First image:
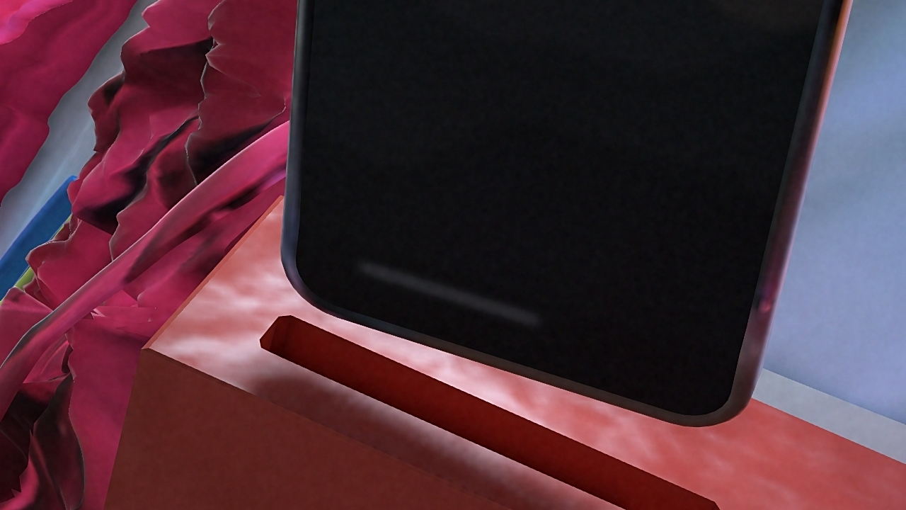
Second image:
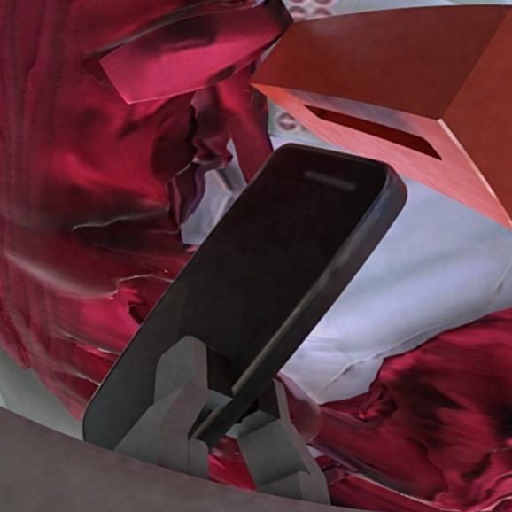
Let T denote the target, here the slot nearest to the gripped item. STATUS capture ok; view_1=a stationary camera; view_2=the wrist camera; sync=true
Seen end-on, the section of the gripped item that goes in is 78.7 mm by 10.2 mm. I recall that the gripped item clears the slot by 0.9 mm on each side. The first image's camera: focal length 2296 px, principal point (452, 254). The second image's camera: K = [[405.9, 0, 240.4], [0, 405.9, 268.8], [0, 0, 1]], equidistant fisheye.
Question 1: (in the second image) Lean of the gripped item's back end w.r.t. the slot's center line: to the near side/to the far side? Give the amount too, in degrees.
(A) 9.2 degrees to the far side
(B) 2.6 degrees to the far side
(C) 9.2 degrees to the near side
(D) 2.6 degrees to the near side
C
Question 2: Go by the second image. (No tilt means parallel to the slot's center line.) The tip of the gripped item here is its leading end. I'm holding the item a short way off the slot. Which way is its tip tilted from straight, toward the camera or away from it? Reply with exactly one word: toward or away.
away
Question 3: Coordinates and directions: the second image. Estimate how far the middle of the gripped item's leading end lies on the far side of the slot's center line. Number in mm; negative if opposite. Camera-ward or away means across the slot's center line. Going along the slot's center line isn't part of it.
-0.2
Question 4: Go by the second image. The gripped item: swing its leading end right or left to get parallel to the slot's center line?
Left
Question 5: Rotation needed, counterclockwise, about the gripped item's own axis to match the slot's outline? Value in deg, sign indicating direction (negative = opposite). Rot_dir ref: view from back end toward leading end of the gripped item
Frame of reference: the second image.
-1.1
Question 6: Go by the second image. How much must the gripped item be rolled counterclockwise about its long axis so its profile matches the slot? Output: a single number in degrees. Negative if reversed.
-1.1
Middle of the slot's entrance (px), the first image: (488, 425)
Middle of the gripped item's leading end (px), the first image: (510, 357)
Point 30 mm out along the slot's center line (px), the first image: (539, 279)
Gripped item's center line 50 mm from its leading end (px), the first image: (553, 98)
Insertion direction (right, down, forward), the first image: [-0.26, 0.80, 0.54]
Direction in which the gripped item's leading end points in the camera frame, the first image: [-0.11, 0.79, 0.61]
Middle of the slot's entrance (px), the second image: (359, 125)
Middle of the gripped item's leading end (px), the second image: (338, 156)
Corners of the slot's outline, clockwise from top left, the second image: (300, 103), (425, 137), (445, 162), (319, 118)
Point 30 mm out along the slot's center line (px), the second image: (313, 190)
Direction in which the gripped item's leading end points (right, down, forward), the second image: [0.60, -0.79, -0.07]
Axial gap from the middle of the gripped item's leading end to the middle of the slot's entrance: 14.4 mm
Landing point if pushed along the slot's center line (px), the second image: (360, 125)
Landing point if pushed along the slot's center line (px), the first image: (487, 425)
